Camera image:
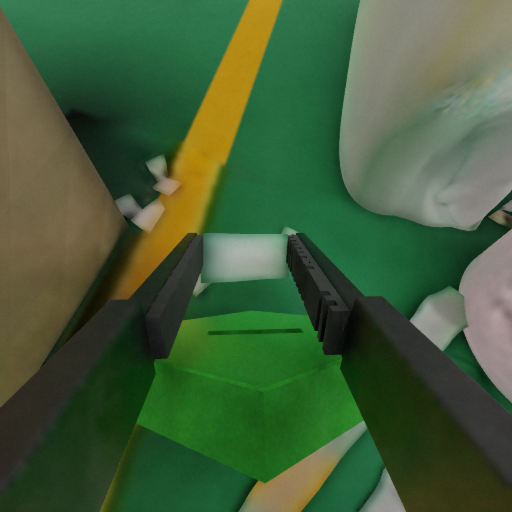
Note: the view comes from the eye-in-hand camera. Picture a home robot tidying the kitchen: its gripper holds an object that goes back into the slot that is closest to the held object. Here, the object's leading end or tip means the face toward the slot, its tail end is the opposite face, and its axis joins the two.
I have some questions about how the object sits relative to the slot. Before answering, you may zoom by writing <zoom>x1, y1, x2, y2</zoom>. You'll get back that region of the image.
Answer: <zoom>130, 190, 330, 390</zoom>
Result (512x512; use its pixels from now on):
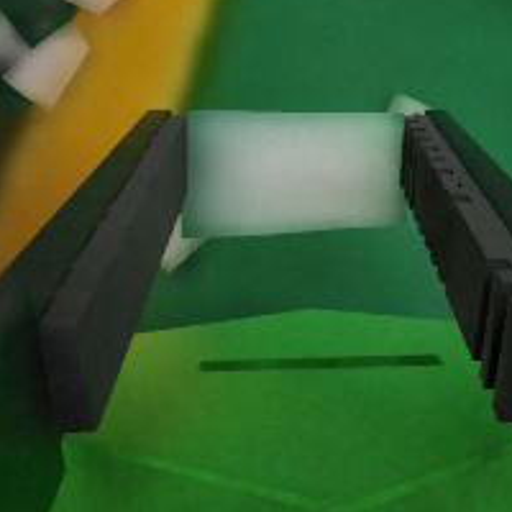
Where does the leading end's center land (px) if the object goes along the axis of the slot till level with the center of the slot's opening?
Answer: (298, 367)
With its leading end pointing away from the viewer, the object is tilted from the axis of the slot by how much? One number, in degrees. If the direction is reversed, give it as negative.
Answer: -1.4
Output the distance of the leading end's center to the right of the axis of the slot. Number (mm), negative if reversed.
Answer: -3.7
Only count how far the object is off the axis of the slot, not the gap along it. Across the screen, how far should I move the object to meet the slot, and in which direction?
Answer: 3.7 mm to the right
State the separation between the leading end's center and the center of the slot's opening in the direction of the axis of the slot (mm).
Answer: 21.9 mm
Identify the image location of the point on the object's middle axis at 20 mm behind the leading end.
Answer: (295, 116)
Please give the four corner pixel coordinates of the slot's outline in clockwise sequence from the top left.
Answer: (201, 360), (436, 354), (445, 365), (194, 372)
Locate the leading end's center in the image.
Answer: (297, 234)
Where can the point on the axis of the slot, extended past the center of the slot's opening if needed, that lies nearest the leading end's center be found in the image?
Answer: (318, 233)
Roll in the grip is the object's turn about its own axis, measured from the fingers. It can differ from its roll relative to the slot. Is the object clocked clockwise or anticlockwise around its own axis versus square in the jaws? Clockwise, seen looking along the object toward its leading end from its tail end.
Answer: Anticlockwise
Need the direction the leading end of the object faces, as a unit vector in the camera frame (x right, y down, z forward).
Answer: [0.02, 1.00, -0.06]
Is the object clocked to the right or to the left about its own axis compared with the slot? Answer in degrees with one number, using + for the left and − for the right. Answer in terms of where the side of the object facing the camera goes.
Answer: -9.4
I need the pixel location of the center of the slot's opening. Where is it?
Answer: (320, 363)
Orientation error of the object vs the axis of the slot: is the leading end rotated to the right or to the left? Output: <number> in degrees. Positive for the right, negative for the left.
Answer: 0.3
